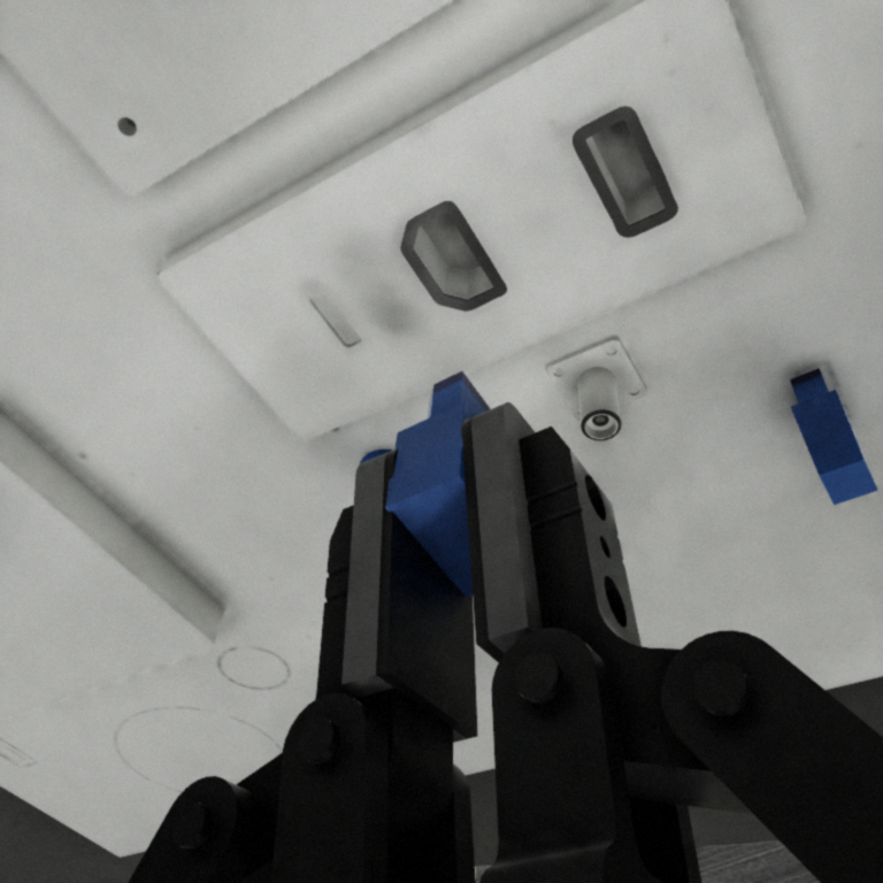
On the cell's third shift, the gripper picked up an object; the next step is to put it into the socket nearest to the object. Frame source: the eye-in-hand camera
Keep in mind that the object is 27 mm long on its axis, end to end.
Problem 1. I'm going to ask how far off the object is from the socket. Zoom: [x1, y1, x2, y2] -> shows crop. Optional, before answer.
[290, 140, 770, 620]
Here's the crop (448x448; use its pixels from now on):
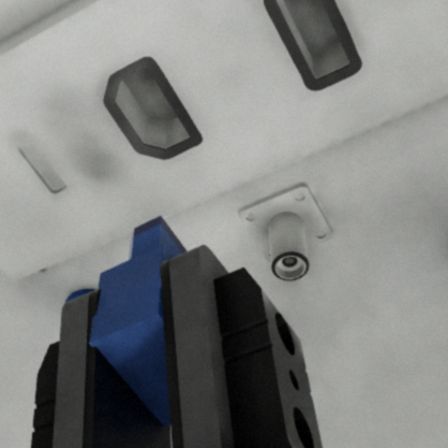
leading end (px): (168, 260)
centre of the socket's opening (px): (149, 113)
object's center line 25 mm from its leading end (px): (161, 365)
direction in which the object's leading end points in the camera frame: [0.06, -0.65, 0.76]
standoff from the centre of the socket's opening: 42.9 mm
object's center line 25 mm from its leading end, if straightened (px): (161, 367)
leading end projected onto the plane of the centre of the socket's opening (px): (177, 129)
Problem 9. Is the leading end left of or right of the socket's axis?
right
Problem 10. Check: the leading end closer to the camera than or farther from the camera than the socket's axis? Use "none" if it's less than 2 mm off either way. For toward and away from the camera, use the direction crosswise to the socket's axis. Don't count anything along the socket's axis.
farther
